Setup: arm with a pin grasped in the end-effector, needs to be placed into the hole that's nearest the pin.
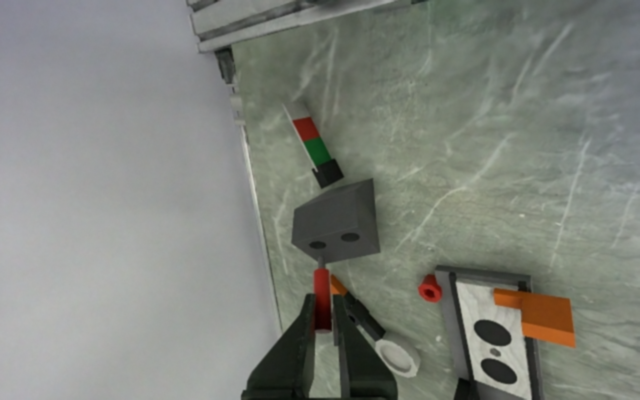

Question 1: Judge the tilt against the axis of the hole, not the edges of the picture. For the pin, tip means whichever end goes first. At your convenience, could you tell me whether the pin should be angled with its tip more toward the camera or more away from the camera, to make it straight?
Toward
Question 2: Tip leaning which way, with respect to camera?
Away from the camera.
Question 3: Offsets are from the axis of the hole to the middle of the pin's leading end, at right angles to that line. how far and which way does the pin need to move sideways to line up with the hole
3.4 mm left
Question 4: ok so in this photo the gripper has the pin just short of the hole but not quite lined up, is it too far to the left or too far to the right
too far to the right
